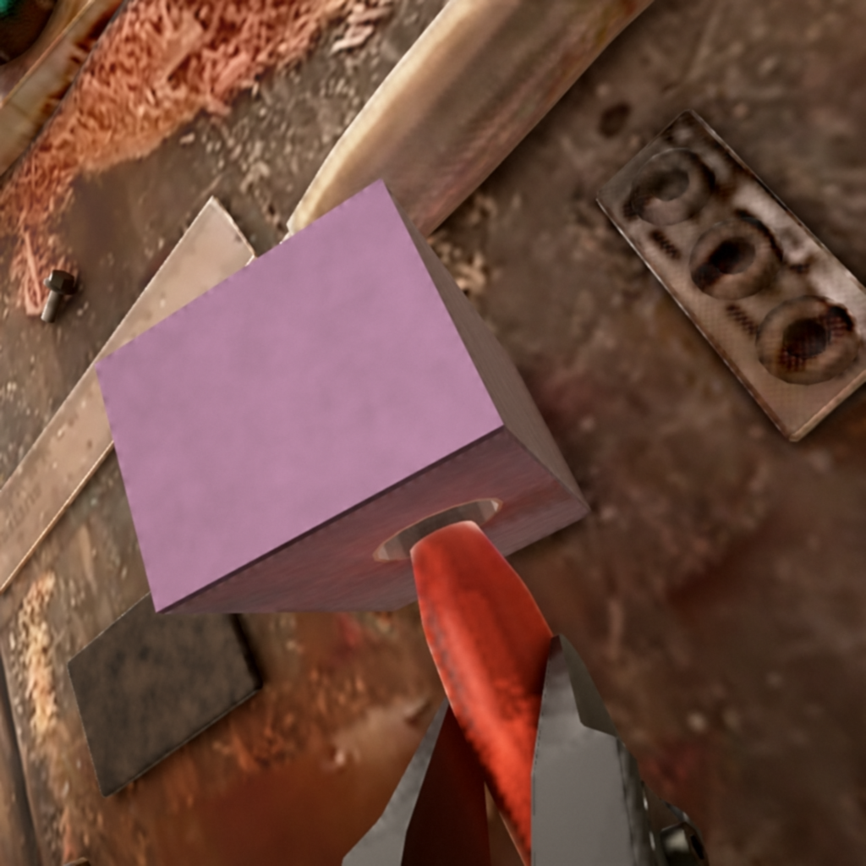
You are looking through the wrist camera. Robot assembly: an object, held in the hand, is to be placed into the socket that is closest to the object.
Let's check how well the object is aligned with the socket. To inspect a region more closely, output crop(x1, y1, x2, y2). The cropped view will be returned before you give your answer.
crop(250, 430, 670, 850)
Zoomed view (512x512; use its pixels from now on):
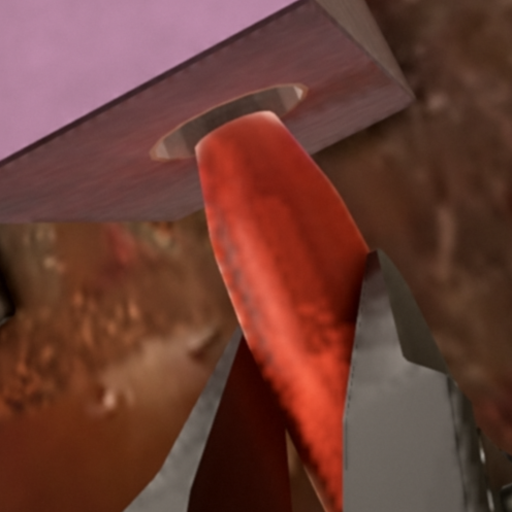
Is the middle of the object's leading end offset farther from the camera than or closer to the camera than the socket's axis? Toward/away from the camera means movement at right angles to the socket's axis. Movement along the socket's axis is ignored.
Farther
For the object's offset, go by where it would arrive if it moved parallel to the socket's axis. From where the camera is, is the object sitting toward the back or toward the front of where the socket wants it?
back
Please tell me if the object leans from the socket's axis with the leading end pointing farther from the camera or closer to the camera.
Farther
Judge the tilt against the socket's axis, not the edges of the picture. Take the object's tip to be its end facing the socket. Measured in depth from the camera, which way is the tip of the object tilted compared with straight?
Away from the camera
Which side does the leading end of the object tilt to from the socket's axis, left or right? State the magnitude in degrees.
1° left
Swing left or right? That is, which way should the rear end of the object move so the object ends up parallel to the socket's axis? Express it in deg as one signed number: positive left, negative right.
1
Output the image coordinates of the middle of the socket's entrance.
[229, 123]
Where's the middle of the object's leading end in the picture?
[235, 133]
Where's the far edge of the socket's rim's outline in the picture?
[236, 139]
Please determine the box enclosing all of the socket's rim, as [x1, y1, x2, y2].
[155, 86, 301, 158]
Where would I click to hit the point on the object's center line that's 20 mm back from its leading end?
[289, 251]
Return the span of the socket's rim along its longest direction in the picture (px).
158
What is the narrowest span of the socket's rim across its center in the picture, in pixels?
37
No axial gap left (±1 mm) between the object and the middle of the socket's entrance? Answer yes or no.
Yes
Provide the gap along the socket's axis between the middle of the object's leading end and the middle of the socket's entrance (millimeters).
0
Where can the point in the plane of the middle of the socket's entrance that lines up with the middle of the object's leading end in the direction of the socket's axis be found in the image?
[234, 130]
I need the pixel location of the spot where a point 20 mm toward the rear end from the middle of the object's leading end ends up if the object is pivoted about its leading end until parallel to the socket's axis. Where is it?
[286, 253]
